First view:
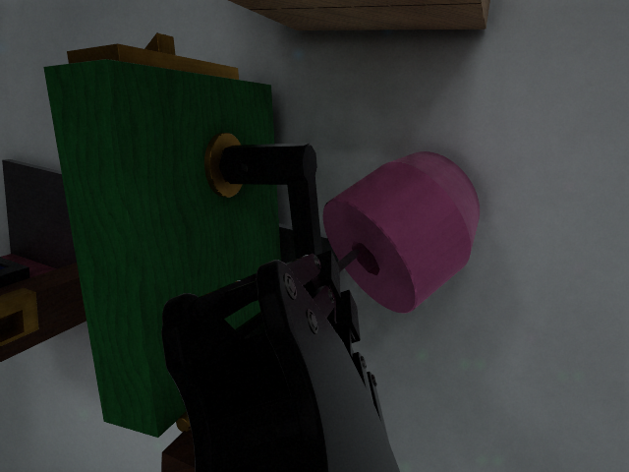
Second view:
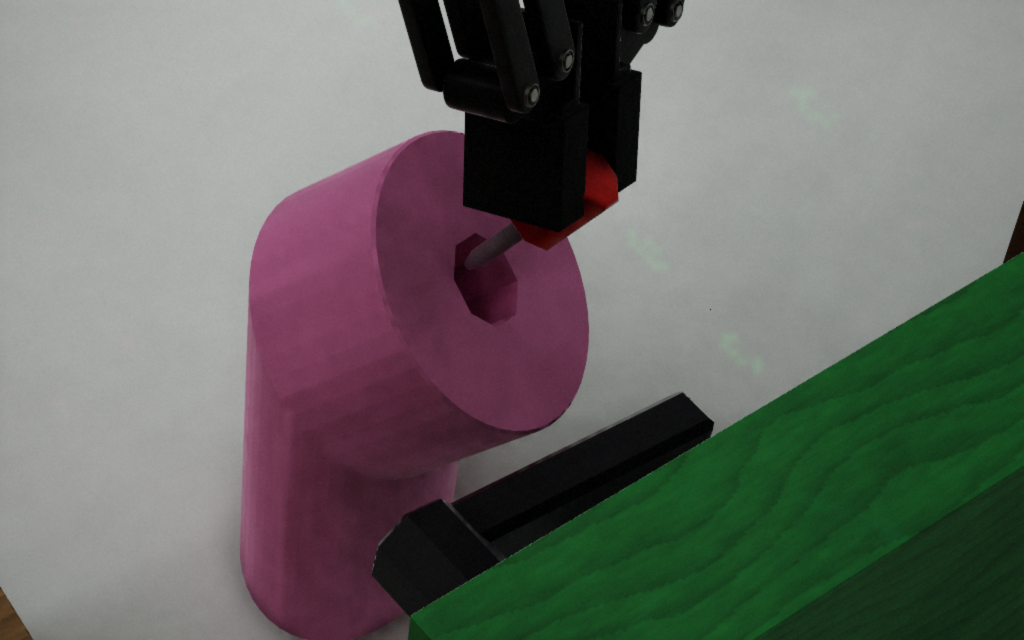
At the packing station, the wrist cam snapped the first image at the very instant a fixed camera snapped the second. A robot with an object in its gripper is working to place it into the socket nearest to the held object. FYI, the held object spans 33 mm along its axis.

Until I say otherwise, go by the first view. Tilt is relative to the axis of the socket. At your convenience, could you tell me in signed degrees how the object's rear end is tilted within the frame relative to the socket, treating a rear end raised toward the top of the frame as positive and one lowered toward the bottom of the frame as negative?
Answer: -4°
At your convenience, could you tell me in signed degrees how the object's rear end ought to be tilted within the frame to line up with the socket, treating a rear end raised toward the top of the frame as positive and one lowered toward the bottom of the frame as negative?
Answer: +4°
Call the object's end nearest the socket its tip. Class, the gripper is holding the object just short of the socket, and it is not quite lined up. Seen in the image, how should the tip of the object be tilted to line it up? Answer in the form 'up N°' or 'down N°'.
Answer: down 4°
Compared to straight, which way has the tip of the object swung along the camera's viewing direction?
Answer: Away from the camera
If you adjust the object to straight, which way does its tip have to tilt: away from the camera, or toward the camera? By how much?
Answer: Toward the camera, 9 degrees
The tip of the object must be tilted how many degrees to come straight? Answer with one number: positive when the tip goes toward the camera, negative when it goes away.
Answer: +9°
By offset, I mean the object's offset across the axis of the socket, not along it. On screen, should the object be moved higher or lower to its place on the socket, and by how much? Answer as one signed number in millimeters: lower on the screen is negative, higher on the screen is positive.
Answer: -4 mm
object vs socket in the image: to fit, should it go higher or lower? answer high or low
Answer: low
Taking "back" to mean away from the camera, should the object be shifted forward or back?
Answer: back
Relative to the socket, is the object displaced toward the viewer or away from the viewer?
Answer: Toward the viewer
